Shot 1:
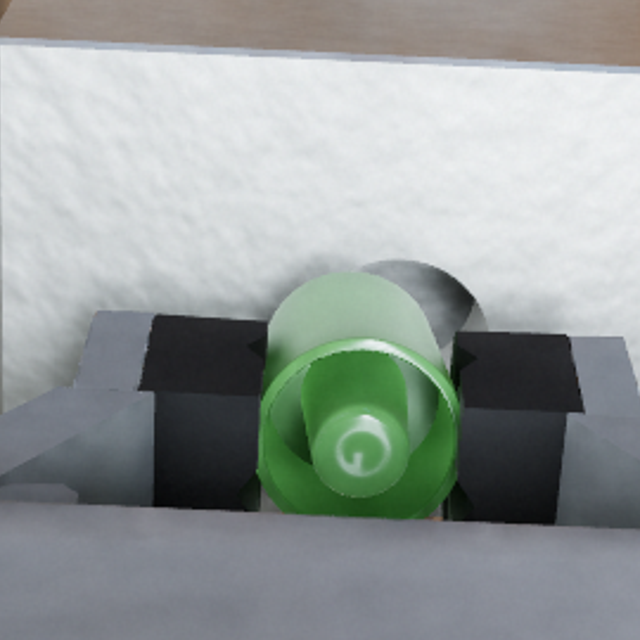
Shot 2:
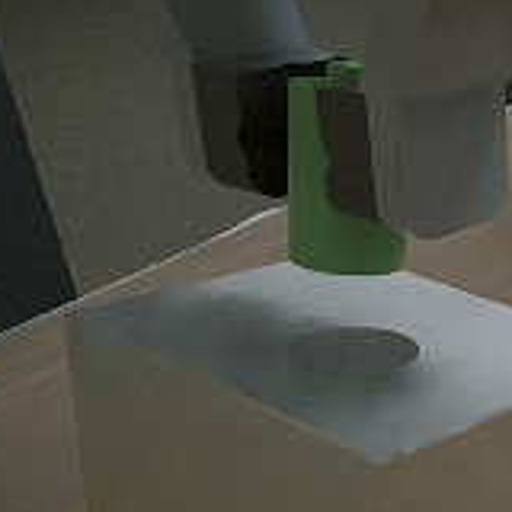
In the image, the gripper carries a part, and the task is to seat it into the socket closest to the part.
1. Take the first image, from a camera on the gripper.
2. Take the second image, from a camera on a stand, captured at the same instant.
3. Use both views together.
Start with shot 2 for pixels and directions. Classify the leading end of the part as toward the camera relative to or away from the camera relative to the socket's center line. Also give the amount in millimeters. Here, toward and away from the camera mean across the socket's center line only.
away, 6.4 mm
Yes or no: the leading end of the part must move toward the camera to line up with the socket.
yes
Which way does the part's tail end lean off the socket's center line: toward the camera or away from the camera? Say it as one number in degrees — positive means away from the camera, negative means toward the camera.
3
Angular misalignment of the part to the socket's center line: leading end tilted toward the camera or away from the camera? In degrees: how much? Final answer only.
toward, 3°
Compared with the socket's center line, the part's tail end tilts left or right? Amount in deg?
right, 5°
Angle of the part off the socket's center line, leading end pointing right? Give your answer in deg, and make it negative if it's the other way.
-5
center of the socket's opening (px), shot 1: [396, 347]
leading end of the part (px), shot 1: [348, 352]
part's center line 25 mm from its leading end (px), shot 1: [359, 445]
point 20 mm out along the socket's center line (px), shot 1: [407, 436]
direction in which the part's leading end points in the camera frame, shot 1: [-0.08, -0.26, 0.96]
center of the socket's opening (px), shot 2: [351, 350]
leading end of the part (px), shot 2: [347, 262]
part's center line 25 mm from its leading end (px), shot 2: [358, 80]
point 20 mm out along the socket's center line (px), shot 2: [347, 209]
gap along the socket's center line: 10.6 mm
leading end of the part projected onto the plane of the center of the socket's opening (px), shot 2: [349, 333]
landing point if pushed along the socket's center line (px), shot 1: [345, 308]
